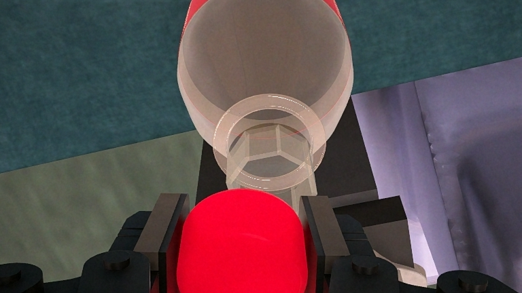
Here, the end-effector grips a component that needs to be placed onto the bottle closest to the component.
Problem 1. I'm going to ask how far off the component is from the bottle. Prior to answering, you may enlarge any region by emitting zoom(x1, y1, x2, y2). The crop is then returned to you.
zoom(120, 60, 340, 280)
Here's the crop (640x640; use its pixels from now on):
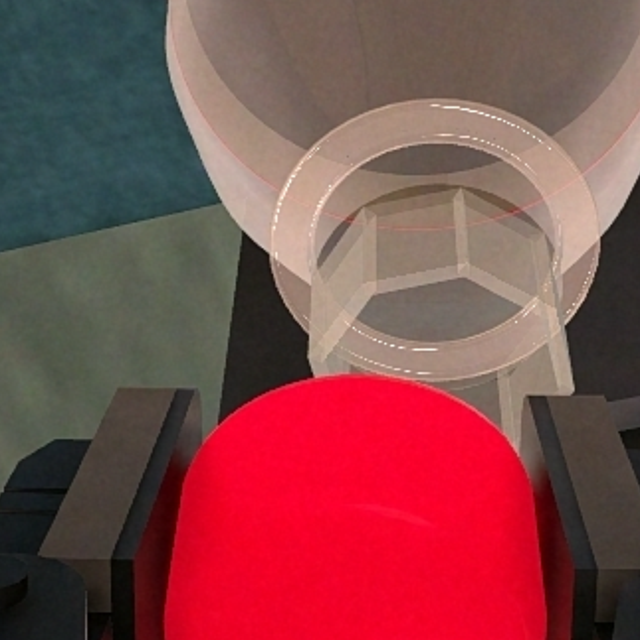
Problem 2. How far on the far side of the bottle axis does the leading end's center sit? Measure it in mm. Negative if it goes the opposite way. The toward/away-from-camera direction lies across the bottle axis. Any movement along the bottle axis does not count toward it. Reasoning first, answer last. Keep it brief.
Leading end at (357, 505), bottle at (442, 374)
Gap along the axis ≈ 14.6 mm
Pushed straight on, it lands at (359, 399)
Its miss has a component of 24.9 px away from the camera
Scale that way ≈ 8.89 px/mm
Offset = 24.9 / 8.89 = 2.8 mm
So: 2.8
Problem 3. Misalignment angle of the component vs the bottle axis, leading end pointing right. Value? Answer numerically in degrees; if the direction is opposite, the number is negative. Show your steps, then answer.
Leading end at (357, 505)
10 mm back along its center line: (356, 588)
If it were straight, that would be at (355, 587)
The difference has a component of 0.5 px right
At about 12.68 px/mm, that's 0.5 / 12.68 = 0.0 mm
Its back end leans asin(0.0 / 10) = 0° that way
So: 0
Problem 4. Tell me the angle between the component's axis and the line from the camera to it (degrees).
41°
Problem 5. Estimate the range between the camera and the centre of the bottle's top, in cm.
16.3 cm
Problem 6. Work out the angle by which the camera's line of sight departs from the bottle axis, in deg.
36°
